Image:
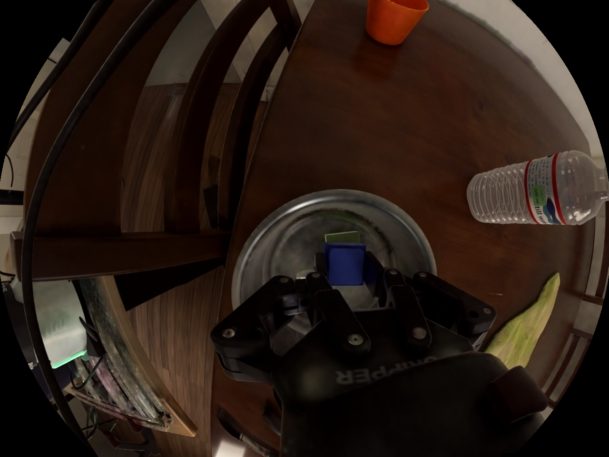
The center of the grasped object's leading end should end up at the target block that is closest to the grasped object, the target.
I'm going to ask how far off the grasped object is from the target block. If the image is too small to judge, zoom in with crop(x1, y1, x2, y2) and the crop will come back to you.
crop(280, 220, 380, 320)
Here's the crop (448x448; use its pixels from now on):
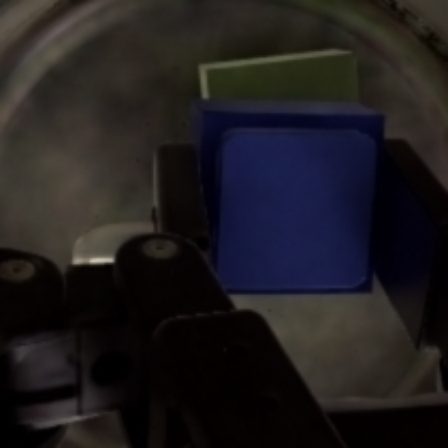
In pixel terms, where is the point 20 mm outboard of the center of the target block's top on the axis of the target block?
(306, 152)
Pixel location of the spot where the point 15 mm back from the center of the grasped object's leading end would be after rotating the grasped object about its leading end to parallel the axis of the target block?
(283, 199)
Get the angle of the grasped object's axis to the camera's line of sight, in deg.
16
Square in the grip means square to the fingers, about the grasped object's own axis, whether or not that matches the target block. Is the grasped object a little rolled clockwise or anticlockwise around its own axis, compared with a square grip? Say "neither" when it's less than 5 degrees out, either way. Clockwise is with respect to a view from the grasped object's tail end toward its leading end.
neither
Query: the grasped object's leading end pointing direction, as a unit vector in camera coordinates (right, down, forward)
[-0.02, -0.04, 1.00]
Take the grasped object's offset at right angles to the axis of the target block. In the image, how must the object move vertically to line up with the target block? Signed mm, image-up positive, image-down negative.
+6.3 mm
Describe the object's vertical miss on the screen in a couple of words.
Too far down
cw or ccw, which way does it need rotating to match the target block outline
ccw
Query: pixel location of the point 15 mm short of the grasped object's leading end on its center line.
(286, 200)
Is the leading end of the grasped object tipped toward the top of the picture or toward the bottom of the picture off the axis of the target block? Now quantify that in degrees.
0 degrees
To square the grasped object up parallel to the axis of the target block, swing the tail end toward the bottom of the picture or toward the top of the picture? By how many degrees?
0 degrees
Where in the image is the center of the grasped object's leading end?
(270, 183)
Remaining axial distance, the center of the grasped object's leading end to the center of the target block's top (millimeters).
Hard to tell when looking along the axis: roughly 6 to 27 mm. A side view would help.
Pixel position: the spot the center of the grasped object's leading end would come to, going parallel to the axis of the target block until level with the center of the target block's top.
(257, 167)
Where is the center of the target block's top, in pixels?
(288, 137)
